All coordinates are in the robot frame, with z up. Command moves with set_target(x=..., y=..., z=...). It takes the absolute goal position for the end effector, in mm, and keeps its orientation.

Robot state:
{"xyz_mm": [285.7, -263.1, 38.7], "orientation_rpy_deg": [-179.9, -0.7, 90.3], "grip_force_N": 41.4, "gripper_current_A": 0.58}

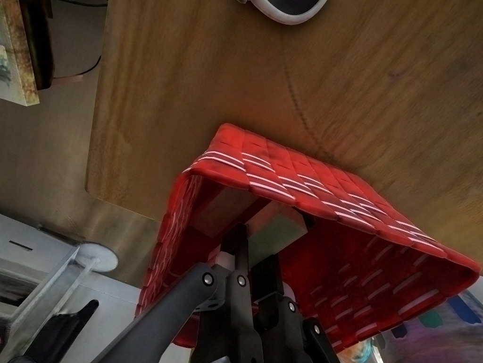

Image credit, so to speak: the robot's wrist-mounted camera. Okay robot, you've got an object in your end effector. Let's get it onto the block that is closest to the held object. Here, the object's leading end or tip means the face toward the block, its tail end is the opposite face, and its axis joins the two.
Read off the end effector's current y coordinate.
-263.1
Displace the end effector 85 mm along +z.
set_target(x=285.7, y=-263.1, z=123.7)
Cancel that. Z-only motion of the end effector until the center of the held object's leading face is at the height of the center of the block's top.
set_target(x=285.7, y=-263.1, z=20.5)
